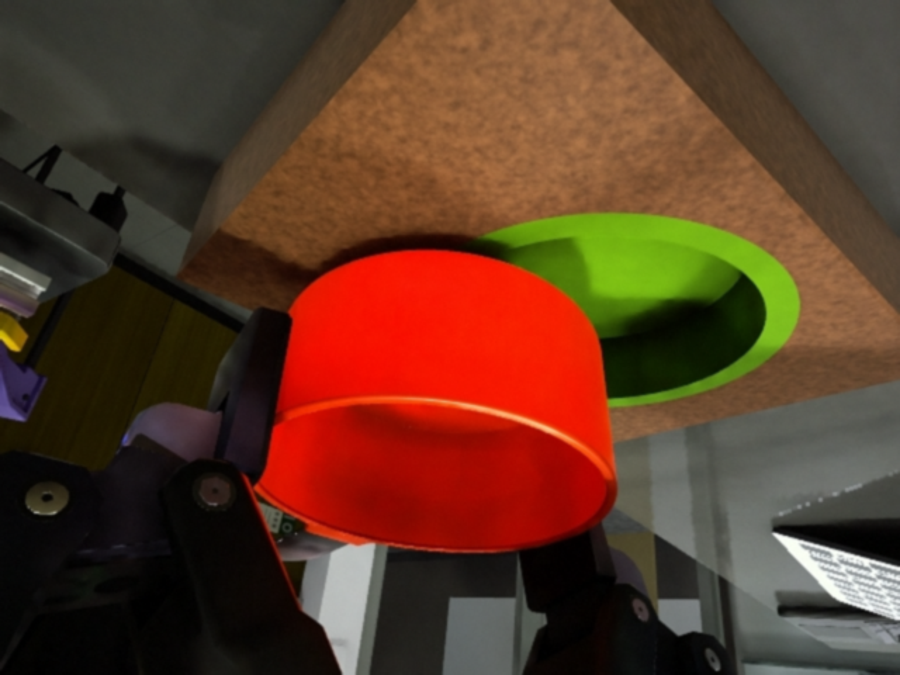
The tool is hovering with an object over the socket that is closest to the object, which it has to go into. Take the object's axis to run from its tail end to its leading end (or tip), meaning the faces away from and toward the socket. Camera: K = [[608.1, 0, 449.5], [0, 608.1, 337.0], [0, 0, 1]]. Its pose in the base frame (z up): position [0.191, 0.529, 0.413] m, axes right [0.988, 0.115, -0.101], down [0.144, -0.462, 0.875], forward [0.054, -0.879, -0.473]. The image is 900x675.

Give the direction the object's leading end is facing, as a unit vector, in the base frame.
[0.00, -0.14, -0.99]
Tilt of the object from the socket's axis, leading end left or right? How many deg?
1° left
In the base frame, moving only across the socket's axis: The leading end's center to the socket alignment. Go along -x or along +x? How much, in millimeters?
33.9 mm +x
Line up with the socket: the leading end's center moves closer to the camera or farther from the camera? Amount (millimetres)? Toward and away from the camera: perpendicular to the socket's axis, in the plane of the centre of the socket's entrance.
5.8 mm farther
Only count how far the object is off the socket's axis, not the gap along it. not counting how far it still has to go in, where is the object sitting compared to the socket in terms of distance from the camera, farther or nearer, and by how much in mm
nearer, 5.8 mm
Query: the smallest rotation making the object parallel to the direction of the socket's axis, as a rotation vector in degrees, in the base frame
[8, 0, 0]
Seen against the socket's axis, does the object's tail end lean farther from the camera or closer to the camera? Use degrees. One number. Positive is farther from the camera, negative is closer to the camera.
-8
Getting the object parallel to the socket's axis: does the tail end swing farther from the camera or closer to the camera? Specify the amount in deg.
8° farther
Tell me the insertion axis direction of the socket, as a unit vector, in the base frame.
[0.00, 0.00, -1.00]
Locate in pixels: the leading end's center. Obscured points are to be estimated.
(443, 353)
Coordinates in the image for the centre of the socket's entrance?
(588, 335)
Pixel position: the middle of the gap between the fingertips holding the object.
(415, 379)
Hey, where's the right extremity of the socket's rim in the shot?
(756, 344)
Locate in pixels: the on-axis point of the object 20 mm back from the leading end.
(434, 431)
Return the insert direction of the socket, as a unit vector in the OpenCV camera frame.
[0.10, -0.88, 0.47]
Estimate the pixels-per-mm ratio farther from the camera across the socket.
2.1
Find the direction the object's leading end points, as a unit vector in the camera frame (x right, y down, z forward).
[0.09, -0.80, 0.59]
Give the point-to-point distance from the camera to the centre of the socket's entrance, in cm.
14.9 cm
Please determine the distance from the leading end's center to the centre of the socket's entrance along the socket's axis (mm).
10.1
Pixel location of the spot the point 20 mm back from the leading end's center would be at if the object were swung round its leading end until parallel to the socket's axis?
(433, 436)
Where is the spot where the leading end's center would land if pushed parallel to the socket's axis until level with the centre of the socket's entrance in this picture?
(447, 315)
